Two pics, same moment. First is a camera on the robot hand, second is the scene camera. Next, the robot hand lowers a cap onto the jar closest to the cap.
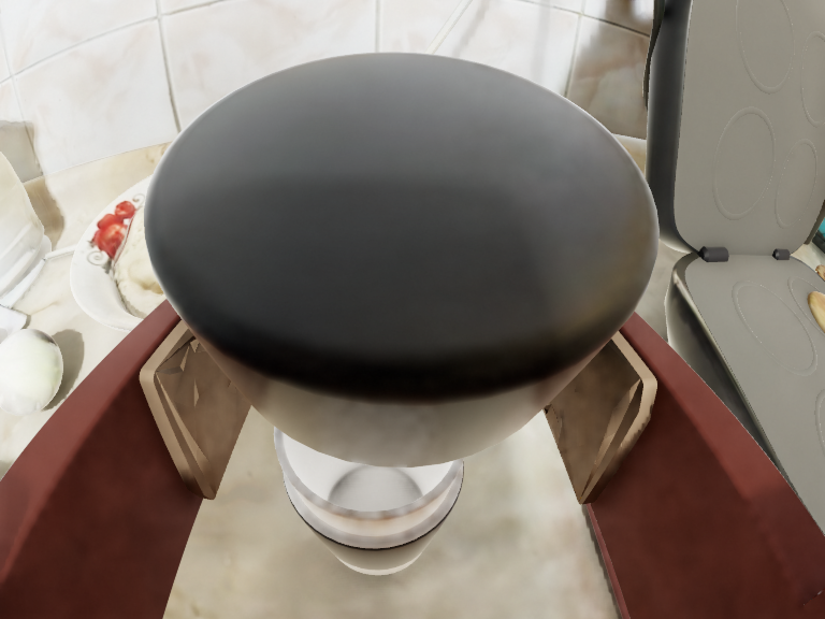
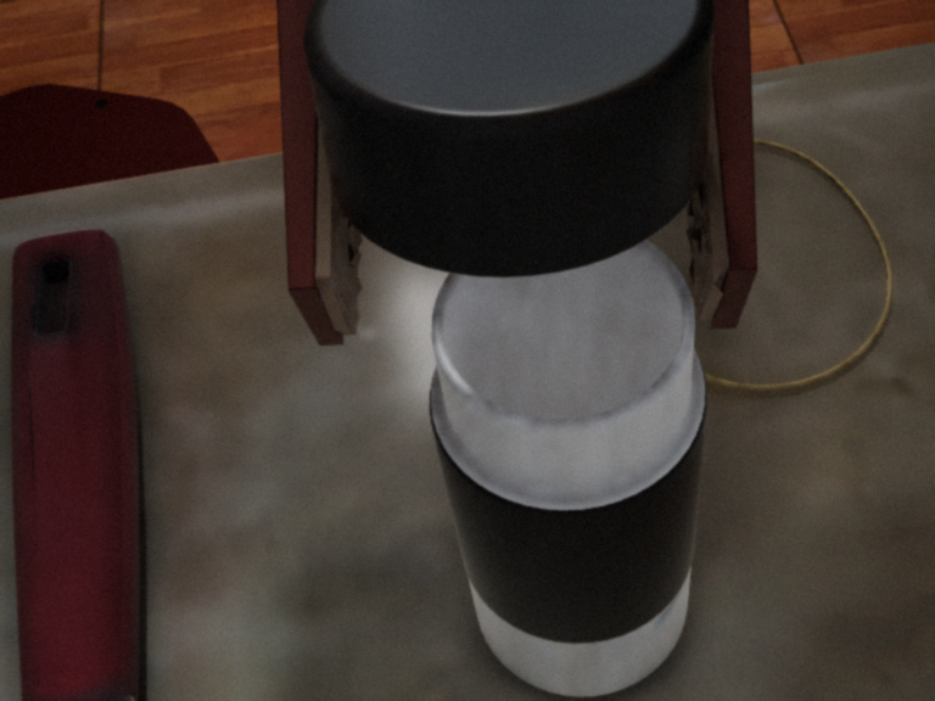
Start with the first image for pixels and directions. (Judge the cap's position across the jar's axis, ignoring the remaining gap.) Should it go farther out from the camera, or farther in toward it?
Farther in toward the camera, 1.4 mm.
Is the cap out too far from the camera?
Yes
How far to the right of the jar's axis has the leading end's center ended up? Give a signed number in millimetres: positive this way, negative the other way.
5.1
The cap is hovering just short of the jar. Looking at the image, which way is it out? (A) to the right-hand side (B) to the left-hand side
A
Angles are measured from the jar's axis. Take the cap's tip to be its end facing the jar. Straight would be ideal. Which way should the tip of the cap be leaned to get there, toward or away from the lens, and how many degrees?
Toward the lens, 10°
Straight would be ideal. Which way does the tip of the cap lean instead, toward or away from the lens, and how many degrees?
Away from the lens, 10°
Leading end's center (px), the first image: (398, 277)
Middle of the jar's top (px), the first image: (369, 422)
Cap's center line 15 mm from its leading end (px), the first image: (403, 189)
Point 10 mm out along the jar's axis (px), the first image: (368, 398)
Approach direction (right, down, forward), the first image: [-0.05, 0.69, 0.72]
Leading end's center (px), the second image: (517, 154)
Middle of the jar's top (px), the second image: (562, 315)
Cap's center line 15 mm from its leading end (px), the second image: (509, 57)
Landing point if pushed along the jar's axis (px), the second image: (530, 324)
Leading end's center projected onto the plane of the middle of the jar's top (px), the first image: (393, 416)
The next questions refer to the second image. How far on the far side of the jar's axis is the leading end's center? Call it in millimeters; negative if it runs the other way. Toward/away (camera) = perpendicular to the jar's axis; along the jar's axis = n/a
-1.6
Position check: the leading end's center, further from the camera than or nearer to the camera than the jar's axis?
Nearer
